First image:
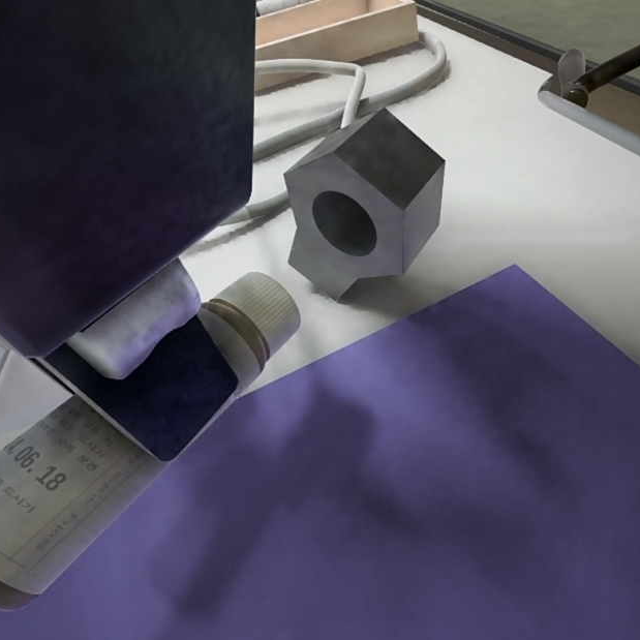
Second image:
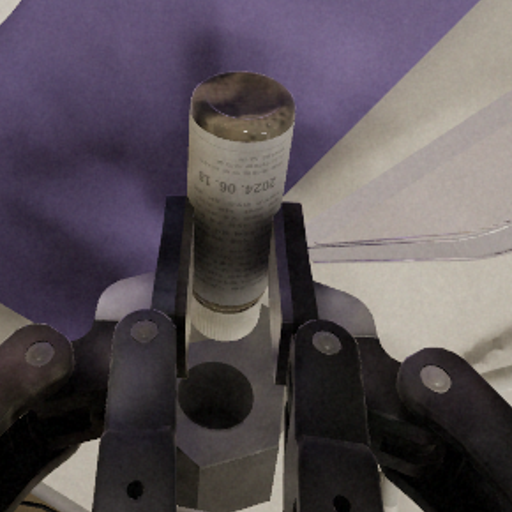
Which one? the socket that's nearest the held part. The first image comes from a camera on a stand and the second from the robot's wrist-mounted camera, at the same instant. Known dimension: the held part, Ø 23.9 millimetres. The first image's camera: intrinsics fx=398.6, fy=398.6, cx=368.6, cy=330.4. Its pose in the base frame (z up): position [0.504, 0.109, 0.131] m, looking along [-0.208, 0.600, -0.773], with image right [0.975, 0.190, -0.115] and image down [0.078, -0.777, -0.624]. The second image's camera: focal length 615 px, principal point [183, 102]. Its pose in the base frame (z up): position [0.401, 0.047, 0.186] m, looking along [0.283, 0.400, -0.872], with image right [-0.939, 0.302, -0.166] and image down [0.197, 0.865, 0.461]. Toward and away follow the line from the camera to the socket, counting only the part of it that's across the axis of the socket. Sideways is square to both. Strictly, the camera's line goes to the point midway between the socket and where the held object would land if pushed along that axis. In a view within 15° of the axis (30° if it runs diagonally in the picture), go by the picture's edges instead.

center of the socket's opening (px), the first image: [343, 225]
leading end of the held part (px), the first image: [272, 302]
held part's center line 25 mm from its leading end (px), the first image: [204, 361]
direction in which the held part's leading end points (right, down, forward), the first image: [0.53, -0.62, 0.58]
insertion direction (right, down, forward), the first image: [0.50, -0.71, 0.50]
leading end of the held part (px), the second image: [223, 311]
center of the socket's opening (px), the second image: [215, 393]
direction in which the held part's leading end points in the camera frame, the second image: [-0.02, 0.82, 0.58]
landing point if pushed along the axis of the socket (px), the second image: [216, 392]
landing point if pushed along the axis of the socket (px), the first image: [343, 226]
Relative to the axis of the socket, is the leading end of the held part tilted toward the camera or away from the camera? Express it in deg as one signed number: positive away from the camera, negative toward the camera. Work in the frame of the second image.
7
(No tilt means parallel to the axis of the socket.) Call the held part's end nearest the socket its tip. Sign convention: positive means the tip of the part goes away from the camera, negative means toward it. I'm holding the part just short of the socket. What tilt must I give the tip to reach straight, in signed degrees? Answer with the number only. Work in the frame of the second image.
-7
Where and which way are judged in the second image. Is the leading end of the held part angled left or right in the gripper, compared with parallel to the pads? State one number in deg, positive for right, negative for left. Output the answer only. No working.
-1
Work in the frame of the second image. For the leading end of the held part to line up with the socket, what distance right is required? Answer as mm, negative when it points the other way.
-0.4
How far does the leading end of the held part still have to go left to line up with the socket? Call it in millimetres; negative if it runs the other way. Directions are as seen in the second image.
0.4
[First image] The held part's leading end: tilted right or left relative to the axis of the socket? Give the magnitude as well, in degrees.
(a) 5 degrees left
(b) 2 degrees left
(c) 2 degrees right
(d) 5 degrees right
d
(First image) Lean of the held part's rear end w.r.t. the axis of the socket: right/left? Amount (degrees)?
5 degrees left
